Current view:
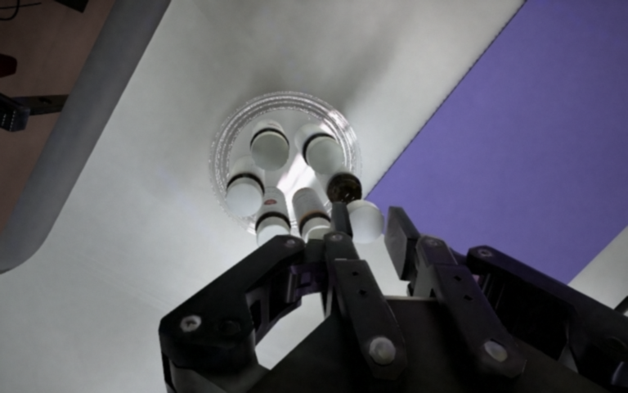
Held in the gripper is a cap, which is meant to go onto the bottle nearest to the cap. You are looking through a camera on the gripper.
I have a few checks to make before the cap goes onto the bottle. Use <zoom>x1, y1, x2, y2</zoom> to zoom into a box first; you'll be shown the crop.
<zoom>300, 160, 400, 260</zoom>
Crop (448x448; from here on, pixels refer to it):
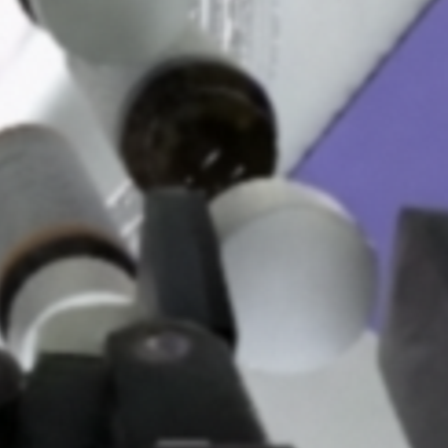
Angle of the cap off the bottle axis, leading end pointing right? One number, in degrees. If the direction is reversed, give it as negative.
3
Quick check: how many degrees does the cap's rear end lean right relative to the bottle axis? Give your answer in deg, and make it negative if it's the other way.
-3
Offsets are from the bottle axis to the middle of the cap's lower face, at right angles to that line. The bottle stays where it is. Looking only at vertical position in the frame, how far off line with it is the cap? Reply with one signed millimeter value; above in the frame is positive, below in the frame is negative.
-4 mm
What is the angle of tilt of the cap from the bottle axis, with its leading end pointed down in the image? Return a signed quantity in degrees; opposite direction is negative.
6
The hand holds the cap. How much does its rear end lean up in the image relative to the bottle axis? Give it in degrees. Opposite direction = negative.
6
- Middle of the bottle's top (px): x=216, y=158
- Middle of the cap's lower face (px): x=265, y=256
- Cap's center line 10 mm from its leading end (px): x=285, y=281
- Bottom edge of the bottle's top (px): x=213, y=218
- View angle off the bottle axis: 24 degrees
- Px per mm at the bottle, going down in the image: 6.6
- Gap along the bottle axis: 27 mm
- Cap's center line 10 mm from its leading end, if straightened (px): x=289, y=288
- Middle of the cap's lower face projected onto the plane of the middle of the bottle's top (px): x=212, y=185
